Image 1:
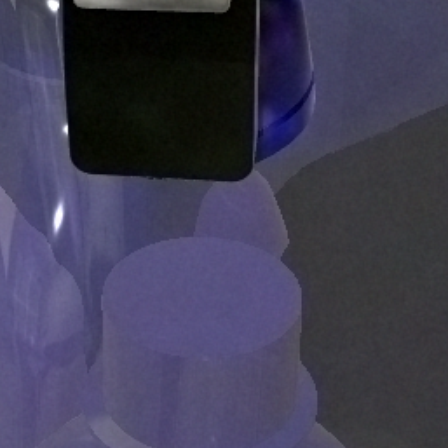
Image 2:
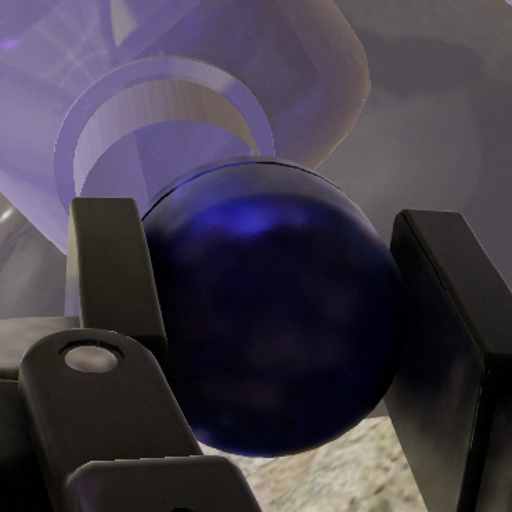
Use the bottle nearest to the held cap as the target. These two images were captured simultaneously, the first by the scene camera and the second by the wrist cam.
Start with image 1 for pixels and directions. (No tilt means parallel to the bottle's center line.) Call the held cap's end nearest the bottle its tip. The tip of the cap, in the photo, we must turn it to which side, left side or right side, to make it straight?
left

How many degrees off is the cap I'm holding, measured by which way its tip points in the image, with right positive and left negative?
8.5°

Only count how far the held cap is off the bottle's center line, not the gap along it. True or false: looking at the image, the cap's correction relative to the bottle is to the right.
True

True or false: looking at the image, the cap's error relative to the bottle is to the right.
False

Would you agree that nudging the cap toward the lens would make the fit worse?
No

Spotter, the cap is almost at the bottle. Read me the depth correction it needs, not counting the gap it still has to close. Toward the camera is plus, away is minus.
+6 mm
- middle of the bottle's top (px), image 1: [202, 294]
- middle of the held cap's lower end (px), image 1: [193, 110]
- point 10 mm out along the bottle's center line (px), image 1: [204, 231]
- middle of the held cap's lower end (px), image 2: [246, 282]
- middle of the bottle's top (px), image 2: [175, 212]
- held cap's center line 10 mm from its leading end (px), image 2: [259, 310]
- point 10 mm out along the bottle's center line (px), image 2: [184, 244]
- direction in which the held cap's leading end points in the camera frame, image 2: [0.02, -0.31, 0.95]
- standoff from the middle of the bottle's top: 25 mm
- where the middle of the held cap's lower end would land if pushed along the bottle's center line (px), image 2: [218, 197]
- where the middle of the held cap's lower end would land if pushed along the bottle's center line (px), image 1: [188, 268]
